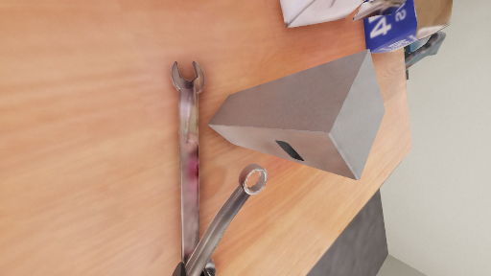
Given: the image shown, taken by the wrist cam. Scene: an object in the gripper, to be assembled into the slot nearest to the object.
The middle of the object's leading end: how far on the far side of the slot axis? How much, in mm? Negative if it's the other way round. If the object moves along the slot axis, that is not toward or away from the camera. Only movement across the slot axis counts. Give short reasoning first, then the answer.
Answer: Leading end at [261, 166], slot at [289, 150]
Gap along the axis ≈ 11.5 mm
Pushed straight in, it lands at [272, 146]
Its miss has a component of 3.7 px to the far side
Scale that way ≈ 0.63 px/mm
Offset = 3.7 / 0.63 = 5.9 mm
Answer: 5.9
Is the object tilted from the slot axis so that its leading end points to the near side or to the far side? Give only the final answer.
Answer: near side
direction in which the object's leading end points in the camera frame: [0.52, -0.84, 0.13]
